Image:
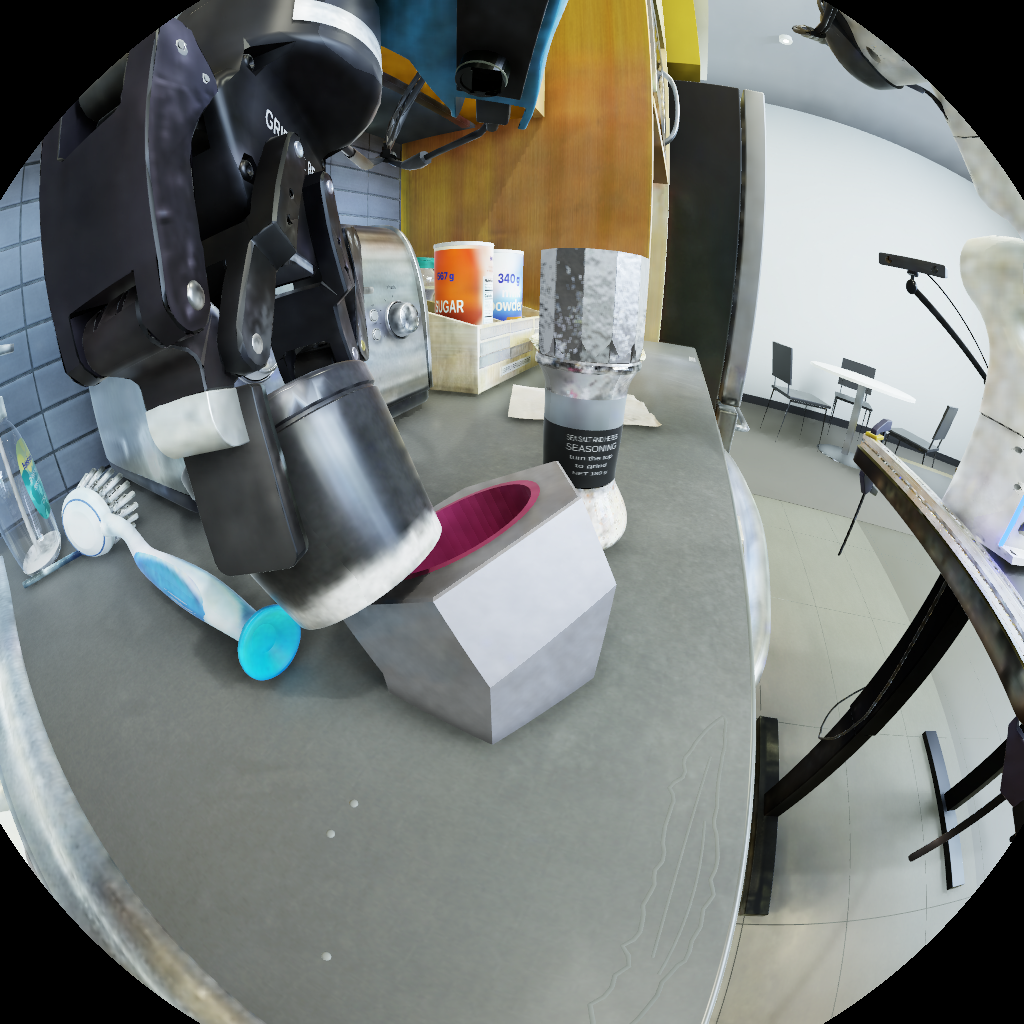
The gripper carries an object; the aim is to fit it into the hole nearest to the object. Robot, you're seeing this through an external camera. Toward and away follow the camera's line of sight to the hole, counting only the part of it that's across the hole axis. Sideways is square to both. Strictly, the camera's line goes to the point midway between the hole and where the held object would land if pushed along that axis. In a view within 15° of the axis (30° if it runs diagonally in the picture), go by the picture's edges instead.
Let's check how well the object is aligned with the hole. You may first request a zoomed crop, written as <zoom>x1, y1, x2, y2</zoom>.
<zoom>170, 400, 690, 920</zoom>
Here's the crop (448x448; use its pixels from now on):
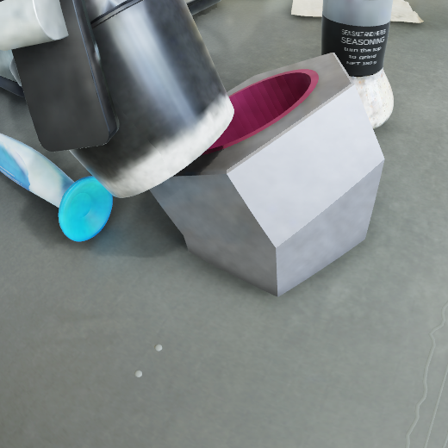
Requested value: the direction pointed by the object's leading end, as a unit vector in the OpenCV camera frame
[0.46, 0.83, 0.30]
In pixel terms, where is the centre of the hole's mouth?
(244, 108)
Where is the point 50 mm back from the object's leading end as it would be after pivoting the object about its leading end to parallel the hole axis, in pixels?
(96, 15)
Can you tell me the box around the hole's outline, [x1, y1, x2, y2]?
[180, 72, 310, 151]
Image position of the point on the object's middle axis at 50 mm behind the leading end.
(90, 19)
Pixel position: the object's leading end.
(171, 149)
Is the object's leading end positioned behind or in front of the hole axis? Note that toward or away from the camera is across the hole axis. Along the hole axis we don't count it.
In front
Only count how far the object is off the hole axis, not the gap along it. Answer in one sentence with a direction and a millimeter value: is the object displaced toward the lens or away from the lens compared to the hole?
It is displaced 19.8 mm toward the lens.
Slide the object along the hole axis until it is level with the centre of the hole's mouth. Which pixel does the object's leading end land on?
(180, 164)
